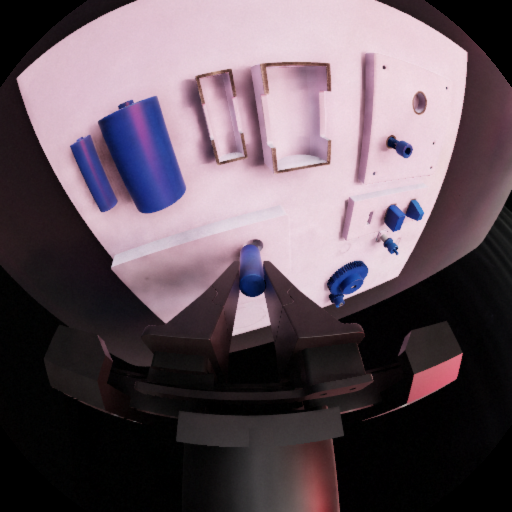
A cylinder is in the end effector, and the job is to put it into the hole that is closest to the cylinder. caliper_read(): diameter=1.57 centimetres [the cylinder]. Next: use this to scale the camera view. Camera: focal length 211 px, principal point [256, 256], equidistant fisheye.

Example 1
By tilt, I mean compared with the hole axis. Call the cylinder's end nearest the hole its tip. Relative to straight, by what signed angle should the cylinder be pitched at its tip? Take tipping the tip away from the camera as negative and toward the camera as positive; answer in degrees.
+25°
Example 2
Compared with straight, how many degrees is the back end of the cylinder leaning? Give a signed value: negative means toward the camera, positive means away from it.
-25°
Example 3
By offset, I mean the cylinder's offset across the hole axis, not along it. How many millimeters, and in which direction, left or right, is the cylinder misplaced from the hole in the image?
4.1 mm, left
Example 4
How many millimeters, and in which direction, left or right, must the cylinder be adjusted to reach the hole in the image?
4.1 mm, right
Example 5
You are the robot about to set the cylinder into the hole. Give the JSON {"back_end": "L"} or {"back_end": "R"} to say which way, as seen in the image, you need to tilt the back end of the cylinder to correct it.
{"back_end": "R"}
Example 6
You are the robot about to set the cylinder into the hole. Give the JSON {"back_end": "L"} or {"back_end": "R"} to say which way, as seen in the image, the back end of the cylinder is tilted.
{"back_end": "L"}
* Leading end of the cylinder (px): [249, 253]
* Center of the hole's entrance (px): [253, 247]
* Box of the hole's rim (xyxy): [243, 239, 263, 254]
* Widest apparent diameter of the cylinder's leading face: 20 px
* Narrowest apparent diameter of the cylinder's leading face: 18 px
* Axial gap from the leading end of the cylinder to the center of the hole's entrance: 5.8 mm
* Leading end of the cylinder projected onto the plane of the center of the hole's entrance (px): [248, 248]
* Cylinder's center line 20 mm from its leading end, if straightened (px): [256, 272]
